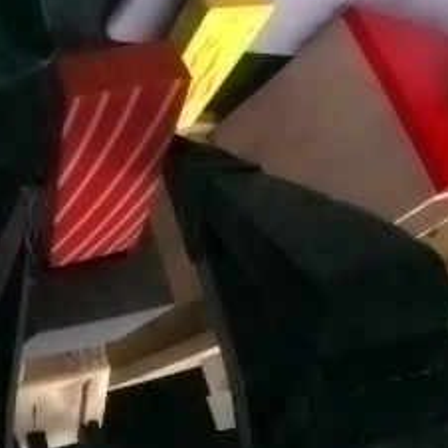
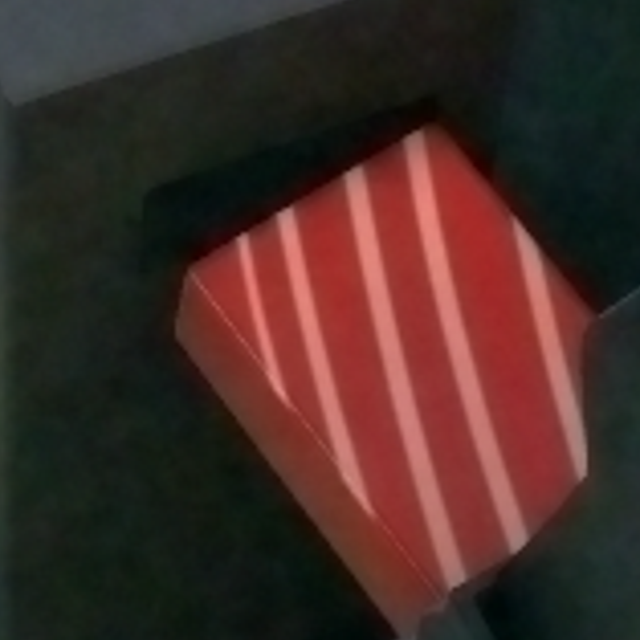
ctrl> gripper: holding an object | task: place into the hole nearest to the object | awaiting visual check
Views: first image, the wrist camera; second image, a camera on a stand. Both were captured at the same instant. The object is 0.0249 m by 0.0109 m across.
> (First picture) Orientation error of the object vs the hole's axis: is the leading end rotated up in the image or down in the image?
down
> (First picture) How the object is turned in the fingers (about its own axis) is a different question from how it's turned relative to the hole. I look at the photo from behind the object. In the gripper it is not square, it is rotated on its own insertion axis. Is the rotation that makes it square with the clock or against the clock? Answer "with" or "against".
with
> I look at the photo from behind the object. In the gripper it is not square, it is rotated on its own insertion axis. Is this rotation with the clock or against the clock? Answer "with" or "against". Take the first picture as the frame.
against
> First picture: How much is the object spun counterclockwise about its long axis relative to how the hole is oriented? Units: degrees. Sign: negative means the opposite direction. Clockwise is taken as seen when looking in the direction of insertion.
0
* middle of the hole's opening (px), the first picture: (82, 246)
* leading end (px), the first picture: (88, 241)
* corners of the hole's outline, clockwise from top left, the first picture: (34, 233), (116, 221), (127, 257), (44, 272)
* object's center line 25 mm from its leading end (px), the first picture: (96, 199)
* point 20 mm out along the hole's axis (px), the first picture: (106, 219)
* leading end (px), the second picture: (303, 222)
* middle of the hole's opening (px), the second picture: (290, 183)
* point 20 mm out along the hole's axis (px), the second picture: (392, 382)
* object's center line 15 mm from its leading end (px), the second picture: (414, 365)
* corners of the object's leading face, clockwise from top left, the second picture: (180, 265), (435, 114), (417, 182), (168, 332)
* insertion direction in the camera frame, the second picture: [-0.45, -0.64, 0.62]
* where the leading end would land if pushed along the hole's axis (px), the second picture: (284, 185)
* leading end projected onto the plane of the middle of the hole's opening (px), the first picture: (83, 246)
